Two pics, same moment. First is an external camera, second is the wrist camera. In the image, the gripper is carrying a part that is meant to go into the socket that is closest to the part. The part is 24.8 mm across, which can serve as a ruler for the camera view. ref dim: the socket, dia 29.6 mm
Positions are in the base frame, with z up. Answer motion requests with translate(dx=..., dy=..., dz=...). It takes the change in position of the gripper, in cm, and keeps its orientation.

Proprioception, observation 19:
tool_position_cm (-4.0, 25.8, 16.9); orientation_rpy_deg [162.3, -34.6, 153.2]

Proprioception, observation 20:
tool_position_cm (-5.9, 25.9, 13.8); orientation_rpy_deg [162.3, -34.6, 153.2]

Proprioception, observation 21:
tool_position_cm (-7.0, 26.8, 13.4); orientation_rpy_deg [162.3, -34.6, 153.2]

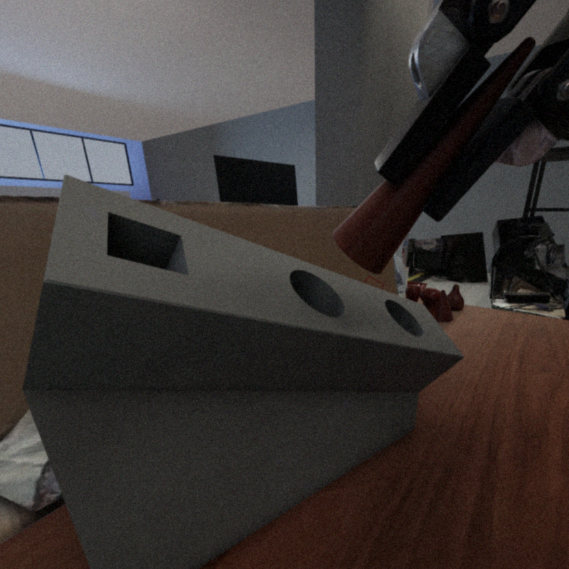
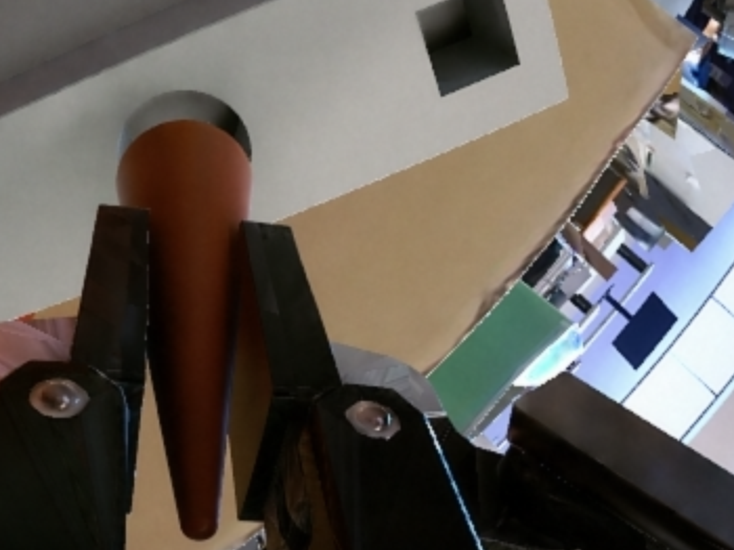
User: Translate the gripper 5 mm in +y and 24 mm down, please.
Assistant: translate(dx=0.0, dy=0.5, dz=-2.4)
